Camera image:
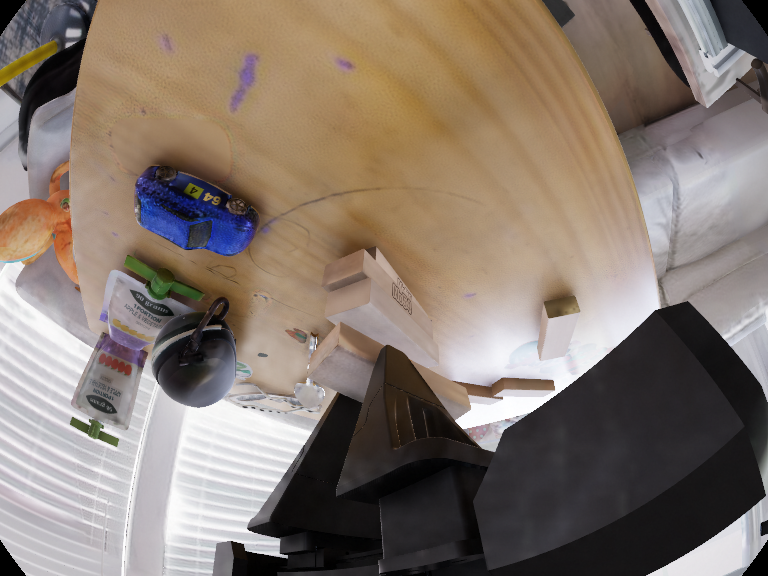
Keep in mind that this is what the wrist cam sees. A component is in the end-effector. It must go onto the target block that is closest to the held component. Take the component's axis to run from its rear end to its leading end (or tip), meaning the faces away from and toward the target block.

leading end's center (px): (394, 373)
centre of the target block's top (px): (389, 345)
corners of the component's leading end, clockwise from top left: (340, 320), (466, 387), (433, 411), (310, 354)
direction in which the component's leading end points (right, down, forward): [-0.04, -0.54, 0.84]
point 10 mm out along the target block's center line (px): (388, 362)
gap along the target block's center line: 19.3 mm
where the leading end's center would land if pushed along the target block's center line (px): (394, 337)
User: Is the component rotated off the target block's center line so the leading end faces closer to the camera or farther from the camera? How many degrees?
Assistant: 20 deg farther
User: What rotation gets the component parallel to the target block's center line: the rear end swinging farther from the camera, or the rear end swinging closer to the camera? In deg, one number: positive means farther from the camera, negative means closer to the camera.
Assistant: 20
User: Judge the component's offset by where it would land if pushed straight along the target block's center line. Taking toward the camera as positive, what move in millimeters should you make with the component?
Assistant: -8.6 mm
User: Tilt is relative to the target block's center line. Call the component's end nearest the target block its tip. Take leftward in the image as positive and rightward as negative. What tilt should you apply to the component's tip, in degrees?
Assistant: -4°
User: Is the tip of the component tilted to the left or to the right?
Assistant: The tip is tilted to the left.
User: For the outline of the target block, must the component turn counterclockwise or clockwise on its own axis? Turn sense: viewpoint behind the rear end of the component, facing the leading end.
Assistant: clockwise
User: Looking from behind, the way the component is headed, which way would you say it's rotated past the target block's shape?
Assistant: Counterclockwise.
